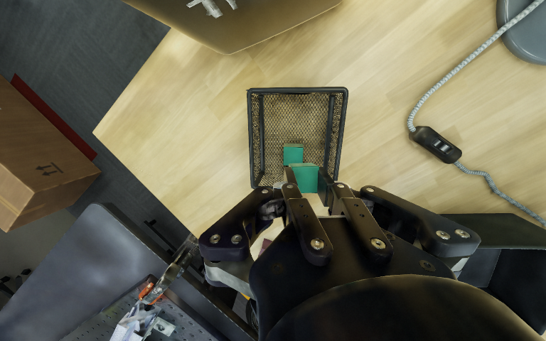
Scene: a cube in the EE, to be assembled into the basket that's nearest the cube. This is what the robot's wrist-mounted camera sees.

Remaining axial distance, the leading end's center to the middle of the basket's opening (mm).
Can't tell exactly when looking along the axis: about 5 to 25 mm. A look from the side would help.
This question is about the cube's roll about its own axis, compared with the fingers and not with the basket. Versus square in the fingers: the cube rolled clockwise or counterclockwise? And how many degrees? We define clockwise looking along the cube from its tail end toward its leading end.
0 degrees
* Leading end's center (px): (300, 174)
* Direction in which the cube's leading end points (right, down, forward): [-0.03, -0.18, 0.98]
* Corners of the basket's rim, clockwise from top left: (250, 92), (344, 91), (332, 190), (254, 186)
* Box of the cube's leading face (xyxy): [288, 162, 312, 186]
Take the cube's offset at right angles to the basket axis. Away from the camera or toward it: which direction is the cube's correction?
Toward the camera.
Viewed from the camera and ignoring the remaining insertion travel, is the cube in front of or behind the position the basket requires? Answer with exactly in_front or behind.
behind
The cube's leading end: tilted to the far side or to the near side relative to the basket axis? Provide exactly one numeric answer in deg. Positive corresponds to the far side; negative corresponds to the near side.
9
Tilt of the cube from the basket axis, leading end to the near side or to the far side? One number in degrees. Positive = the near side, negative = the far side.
-9
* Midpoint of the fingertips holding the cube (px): (303, 175)
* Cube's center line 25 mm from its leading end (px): (305, 180)
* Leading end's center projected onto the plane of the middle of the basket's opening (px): (300, 171)
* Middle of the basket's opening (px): (293, 144)
